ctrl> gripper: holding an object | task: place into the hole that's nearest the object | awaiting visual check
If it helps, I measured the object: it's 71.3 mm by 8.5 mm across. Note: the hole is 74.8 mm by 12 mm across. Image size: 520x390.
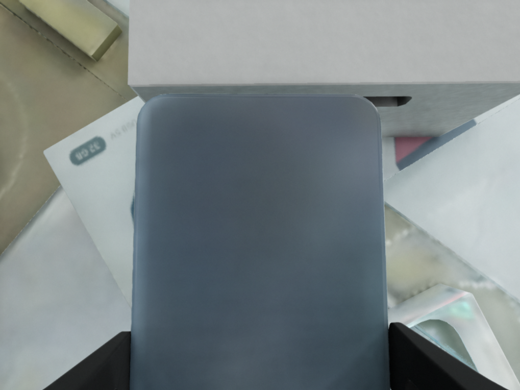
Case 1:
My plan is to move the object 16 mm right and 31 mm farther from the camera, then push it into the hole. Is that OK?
Yes. It's already straight, so go ahead.
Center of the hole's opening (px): (308, 102)
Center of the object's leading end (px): (259, 96)
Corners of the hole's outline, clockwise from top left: (206, 98), (414, 96), (402, 106), (210, 108)
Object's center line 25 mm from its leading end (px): (259, 179)
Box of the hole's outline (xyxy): [206, 96, 414, 108]
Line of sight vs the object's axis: 70°
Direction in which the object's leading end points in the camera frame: [0.00, -1.00, 0.10]
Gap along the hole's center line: 8 mm
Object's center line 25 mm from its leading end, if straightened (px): (259, 179)
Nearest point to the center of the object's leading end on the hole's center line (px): (308, 122)
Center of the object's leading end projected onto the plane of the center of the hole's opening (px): (259, 71)
